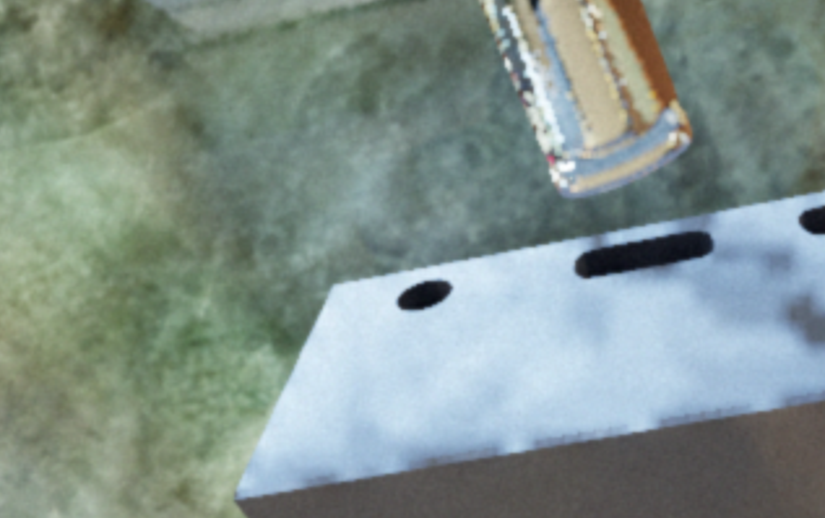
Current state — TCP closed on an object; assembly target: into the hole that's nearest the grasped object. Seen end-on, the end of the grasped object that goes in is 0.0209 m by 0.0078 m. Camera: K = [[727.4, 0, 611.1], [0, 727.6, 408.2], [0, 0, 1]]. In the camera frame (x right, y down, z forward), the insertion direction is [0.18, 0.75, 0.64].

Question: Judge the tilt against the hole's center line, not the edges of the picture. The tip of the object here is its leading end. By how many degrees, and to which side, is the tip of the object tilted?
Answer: 12° to the right

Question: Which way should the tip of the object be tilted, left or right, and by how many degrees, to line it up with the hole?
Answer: Left, 12 degrees

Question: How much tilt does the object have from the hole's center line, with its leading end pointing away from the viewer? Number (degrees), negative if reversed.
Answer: -6

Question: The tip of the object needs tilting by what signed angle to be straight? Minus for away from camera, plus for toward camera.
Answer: -6°

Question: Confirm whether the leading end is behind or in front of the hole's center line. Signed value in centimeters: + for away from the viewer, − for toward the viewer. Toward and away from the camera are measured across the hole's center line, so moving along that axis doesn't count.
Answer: 0.0

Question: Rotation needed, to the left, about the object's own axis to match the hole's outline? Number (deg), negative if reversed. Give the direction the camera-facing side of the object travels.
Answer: 2

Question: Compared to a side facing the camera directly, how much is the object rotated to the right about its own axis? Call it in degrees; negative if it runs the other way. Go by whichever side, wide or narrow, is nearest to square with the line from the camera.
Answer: -2
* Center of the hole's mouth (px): [643, 253]
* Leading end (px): [631, 178]
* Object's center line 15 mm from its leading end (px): [590, 75]
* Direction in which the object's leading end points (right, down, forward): [0.39, 0.76, 0.52]
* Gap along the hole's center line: 1.2 cm
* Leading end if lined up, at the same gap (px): [630, 178]
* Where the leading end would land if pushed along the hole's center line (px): [644, 254]
